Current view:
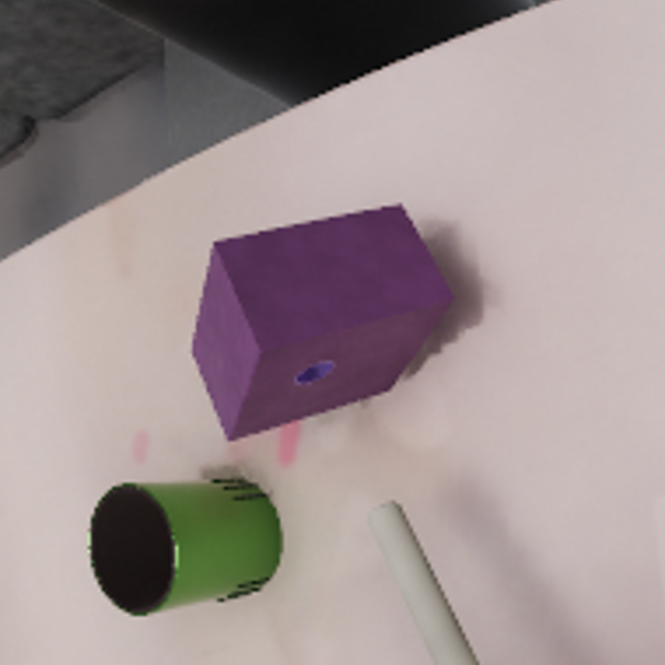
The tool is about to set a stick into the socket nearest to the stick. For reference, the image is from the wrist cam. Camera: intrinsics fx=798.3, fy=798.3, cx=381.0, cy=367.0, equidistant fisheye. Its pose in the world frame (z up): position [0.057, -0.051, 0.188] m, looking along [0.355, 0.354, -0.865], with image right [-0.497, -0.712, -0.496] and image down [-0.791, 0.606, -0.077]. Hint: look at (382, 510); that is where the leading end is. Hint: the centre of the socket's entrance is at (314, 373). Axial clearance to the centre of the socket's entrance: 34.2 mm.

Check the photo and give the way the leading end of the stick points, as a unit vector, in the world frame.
[0.99, -0.01, -0.17]
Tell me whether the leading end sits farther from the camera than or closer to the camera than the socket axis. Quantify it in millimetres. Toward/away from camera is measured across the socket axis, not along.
Unclear from this view: somewhere between 3 mm closer and 7 mm farther. I'd look again from closer, or from another side.
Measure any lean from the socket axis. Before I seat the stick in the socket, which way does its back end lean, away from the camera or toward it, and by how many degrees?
Toward the camera, by 11 degrees.
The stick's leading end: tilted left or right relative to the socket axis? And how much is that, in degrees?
0 degrees
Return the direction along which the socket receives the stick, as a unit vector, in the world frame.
[0.99, -0.10, 0.00]
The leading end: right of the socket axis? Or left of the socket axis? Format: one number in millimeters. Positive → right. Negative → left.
1
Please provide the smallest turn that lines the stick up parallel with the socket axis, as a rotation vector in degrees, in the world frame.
[-1, -10, -5]
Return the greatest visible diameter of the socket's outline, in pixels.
39 px
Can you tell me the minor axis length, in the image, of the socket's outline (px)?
14 px
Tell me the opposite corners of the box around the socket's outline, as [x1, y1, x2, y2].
[296, 362, 332, 383]
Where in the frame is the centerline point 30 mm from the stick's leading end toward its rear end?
(443, 635)
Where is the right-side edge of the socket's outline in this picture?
(332, 364)
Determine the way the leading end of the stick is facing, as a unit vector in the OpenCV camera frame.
[-0.40, -0.77, 0.49]
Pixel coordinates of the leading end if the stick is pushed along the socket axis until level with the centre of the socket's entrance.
(318, 374)
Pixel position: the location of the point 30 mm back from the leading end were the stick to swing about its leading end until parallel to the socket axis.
(444, 638)
